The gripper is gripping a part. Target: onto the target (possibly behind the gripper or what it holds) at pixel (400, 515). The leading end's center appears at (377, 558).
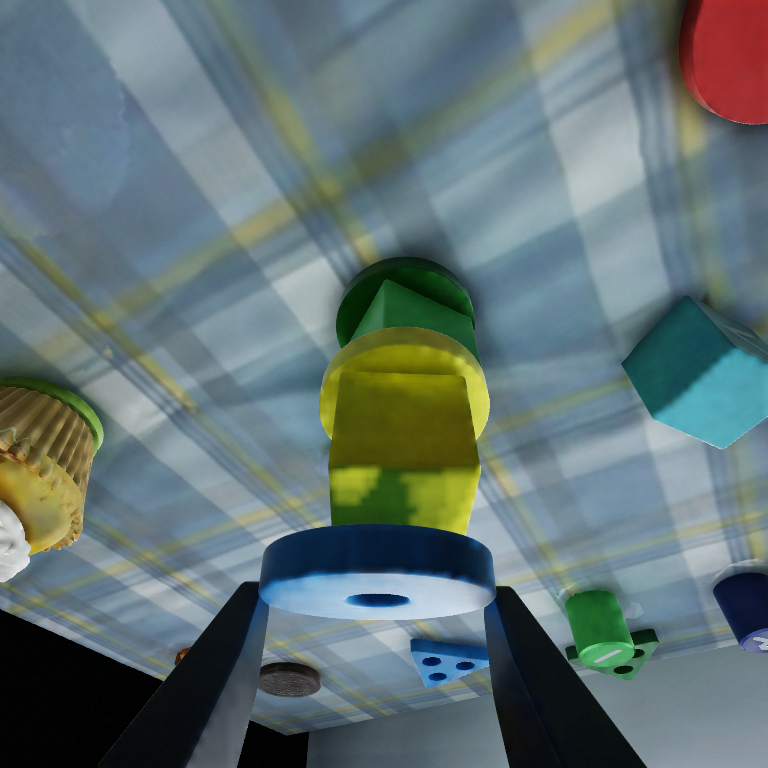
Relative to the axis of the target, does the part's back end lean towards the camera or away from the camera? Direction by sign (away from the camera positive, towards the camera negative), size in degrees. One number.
17
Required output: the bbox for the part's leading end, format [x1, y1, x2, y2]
[264, 522, 492, 584]
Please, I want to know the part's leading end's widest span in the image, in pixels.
228 px
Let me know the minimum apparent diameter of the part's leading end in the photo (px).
62 px
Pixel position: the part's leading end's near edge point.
(375, 522)
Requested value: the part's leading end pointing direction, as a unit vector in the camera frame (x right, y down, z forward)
[0.01, -0.83, 0.55]
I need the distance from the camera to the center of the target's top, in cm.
11.0 cm
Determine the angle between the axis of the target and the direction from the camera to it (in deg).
54°
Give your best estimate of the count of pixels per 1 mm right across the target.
4.7
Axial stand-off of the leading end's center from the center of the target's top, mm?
10.2 mm
